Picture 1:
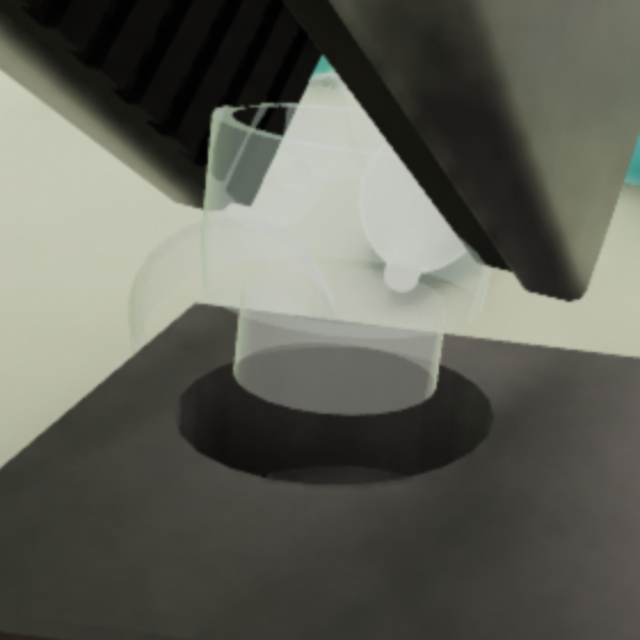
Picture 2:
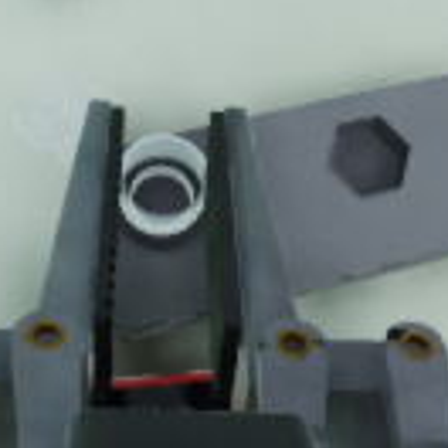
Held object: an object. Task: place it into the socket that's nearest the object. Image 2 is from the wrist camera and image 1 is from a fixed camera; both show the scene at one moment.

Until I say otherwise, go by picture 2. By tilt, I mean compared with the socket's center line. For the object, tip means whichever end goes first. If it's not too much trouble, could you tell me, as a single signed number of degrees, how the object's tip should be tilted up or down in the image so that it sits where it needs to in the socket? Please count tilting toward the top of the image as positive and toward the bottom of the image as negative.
+5°

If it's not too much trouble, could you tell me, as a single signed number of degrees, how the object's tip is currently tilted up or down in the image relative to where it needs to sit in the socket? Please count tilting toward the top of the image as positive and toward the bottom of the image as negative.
-5°
